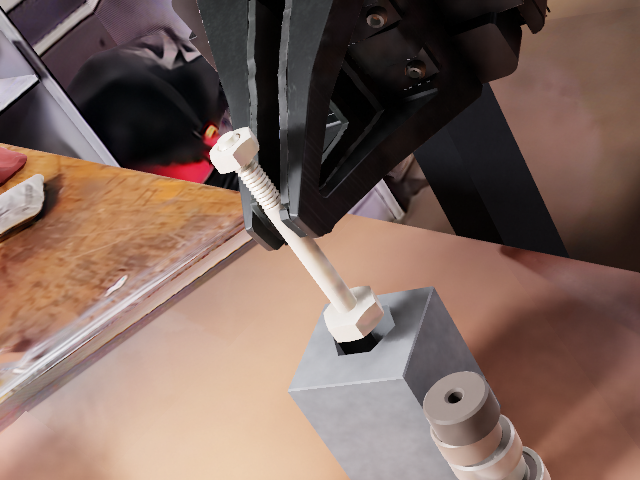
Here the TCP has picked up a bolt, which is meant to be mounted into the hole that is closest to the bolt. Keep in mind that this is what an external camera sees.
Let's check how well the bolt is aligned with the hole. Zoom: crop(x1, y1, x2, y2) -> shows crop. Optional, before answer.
crop(190, 90, 520, 420)
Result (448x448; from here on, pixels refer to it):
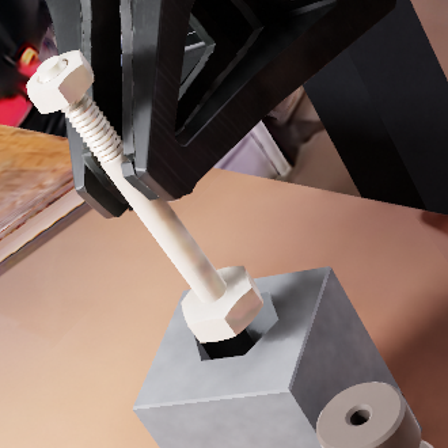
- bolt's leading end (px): (229, 314)
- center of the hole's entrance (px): (235, 325)
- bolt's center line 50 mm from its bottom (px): (95, 129)
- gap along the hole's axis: 8.4 mm
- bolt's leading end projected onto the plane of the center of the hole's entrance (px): (248, 343)
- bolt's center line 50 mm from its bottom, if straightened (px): (108, 122)
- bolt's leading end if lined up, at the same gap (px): (217, 297)

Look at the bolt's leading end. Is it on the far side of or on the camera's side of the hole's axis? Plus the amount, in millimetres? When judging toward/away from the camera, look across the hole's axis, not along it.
camera's side, 7.7 mm

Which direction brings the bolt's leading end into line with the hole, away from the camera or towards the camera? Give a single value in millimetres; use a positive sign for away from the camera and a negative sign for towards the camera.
7.7

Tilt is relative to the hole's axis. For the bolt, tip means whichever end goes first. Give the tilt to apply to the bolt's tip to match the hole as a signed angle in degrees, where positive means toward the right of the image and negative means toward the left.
-3.3°

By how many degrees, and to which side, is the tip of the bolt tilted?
3.3° to the right
